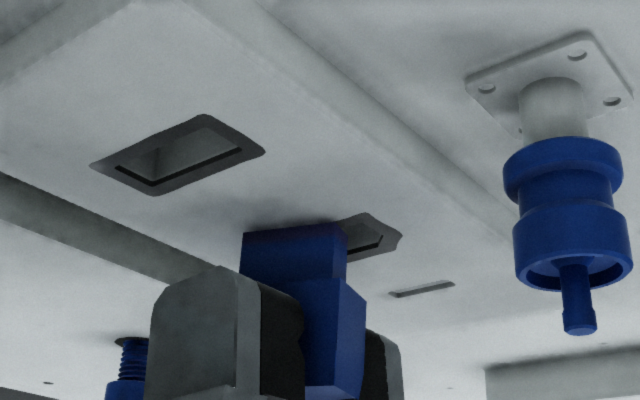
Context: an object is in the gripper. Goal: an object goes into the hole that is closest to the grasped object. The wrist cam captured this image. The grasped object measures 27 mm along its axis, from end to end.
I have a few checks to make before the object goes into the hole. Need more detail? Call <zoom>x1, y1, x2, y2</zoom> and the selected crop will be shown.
<zoom>180, 90, 470, 380</zoom>
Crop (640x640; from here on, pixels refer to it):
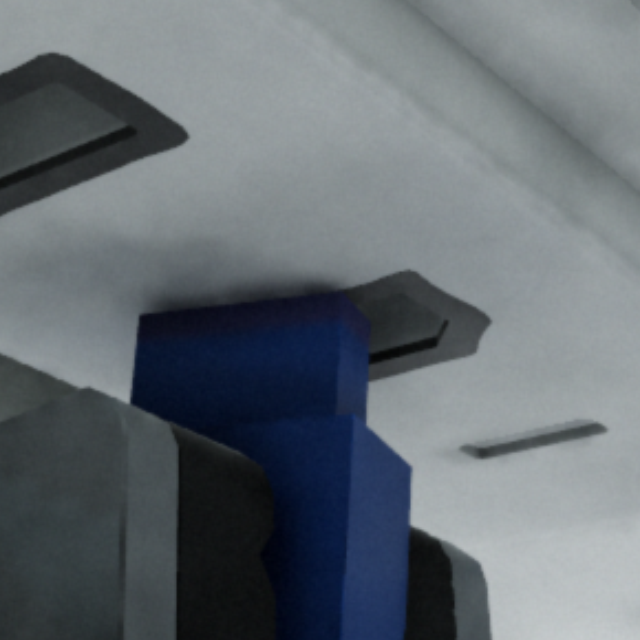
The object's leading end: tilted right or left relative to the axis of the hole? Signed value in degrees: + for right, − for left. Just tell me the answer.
1
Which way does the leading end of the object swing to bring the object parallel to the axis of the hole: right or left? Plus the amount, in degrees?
1 degree left
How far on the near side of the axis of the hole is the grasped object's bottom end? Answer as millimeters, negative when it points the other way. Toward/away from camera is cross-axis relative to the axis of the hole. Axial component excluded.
4.3
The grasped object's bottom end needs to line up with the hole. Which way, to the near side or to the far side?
far side
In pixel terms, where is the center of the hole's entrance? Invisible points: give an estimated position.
[342, 341]
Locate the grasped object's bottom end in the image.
[259, 322]
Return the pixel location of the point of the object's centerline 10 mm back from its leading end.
[250, 446]
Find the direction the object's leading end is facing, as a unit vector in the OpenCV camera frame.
[0.06, -0.90, 0.43]
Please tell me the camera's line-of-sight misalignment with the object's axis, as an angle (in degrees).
68
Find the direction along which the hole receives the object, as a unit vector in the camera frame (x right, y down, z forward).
[0.03, -0.89, 0.45]
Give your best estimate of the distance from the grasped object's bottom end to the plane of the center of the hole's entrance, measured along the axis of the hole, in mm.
0.6
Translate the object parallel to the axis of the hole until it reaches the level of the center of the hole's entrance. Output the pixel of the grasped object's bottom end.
[259, 315]
